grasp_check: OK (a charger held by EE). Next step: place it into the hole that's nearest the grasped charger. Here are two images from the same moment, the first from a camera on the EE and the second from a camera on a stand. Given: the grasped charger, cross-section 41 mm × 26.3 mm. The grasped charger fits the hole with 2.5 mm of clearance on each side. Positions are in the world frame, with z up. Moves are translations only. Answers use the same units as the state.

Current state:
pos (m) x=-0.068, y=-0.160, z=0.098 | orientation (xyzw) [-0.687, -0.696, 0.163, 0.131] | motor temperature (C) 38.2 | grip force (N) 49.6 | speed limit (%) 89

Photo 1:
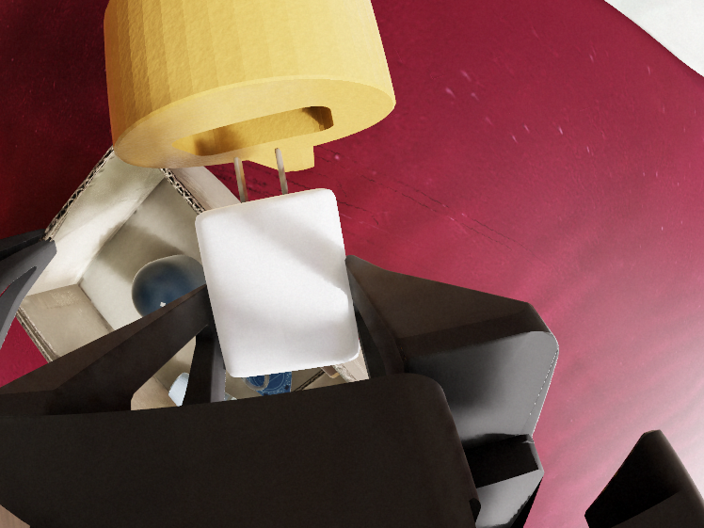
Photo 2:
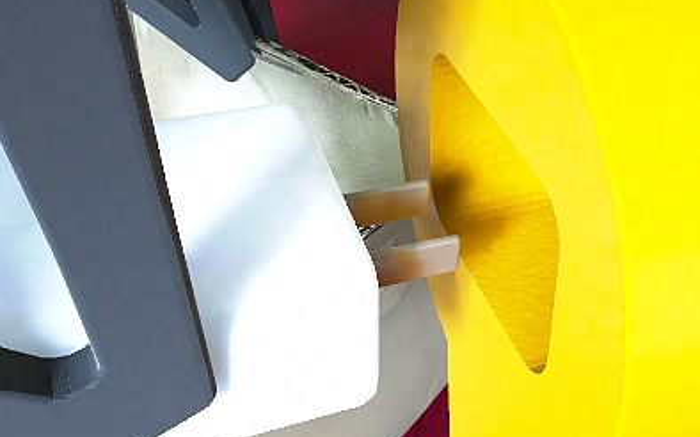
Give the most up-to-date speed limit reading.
89%
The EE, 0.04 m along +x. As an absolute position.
x=-0.028, y=-0.160, z=0.098
